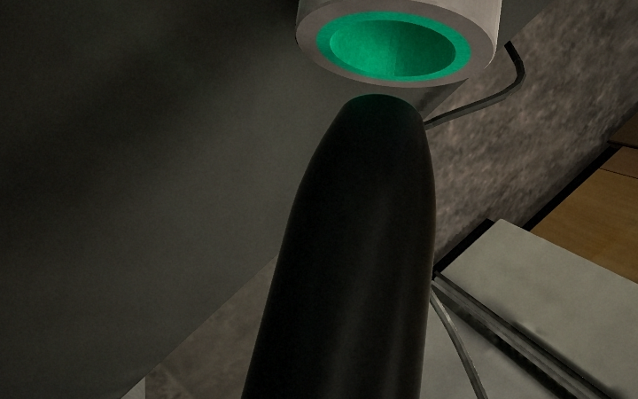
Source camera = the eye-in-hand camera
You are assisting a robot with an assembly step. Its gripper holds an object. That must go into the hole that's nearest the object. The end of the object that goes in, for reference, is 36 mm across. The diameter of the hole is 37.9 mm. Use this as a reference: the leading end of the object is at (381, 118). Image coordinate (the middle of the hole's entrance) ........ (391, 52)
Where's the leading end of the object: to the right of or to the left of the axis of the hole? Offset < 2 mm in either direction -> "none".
none
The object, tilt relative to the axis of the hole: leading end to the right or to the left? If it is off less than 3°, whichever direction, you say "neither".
neither
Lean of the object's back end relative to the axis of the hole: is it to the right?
no
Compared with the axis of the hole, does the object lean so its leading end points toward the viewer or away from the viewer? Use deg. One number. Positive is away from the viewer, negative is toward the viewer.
+20
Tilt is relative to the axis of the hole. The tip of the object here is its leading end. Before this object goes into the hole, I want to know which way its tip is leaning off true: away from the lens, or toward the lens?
Away from the lens
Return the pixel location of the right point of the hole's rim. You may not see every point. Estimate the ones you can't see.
(454, 58)
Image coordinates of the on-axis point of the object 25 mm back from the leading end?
(368, 191)
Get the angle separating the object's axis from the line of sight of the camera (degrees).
54°
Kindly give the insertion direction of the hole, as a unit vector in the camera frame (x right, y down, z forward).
[0.14, -0.99, 0.07]
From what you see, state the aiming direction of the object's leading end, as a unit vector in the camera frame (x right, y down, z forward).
[0.19, -0.89, 0.41]
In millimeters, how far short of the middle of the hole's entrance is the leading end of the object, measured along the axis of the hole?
20.7 mm
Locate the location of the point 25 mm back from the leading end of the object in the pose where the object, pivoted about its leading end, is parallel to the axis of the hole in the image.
(370, 200)
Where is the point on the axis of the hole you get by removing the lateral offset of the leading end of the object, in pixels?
(382, 118)
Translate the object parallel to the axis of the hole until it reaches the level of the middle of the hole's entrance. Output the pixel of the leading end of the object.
(390, 51)
